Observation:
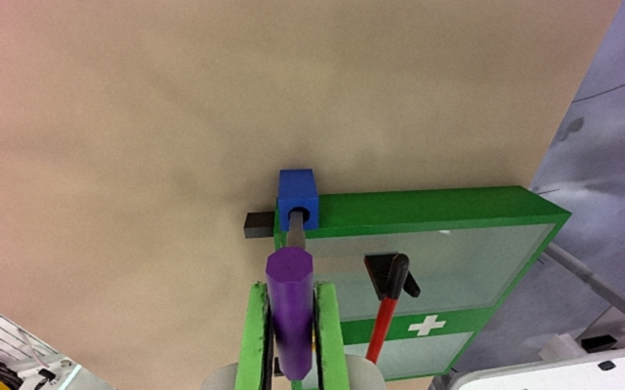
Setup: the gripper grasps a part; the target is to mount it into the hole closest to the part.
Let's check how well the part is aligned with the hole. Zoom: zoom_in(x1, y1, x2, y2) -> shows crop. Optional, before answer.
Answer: zoom_in(230, 170, 330, 270)
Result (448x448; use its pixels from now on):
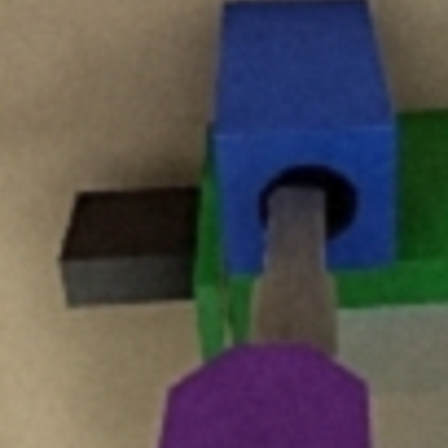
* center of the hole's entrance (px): (308, 205)
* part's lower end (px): (297, 200)
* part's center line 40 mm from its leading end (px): (292, 394)
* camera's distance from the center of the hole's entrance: 15.6 cm
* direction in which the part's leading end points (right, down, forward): [-0.05, -0.51, 0.86]
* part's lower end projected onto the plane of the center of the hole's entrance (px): (297, 191)
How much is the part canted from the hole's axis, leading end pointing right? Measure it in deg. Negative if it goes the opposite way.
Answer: 3
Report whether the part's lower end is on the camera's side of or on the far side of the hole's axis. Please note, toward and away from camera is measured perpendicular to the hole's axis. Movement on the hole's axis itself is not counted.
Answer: camera's side
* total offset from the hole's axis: 3.4 mm
